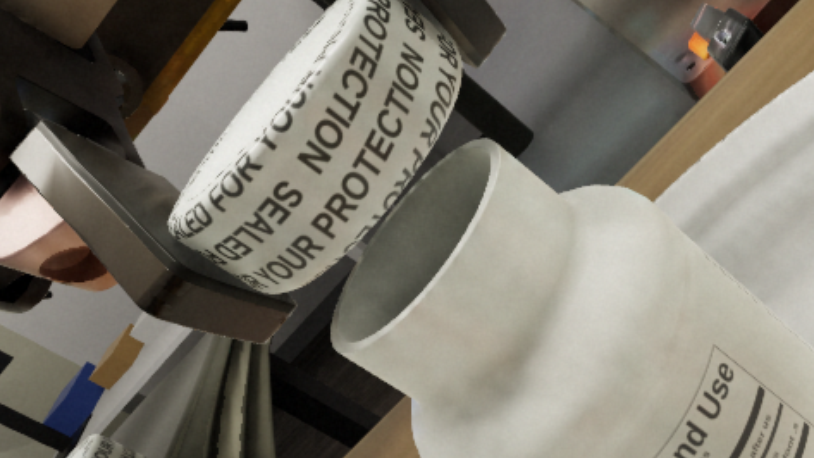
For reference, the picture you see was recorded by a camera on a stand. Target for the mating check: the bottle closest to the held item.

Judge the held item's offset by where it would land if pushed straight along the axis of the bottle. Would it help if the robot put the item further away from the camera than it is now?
No

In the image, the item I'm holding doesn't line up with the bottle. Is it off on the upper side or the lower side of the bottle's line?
upper

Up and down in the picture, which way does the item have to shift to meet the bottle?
Down

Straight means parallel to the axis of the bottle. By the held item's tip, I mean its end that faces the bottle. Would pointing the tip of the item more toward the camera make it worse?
No

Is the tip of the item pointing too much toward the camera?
No
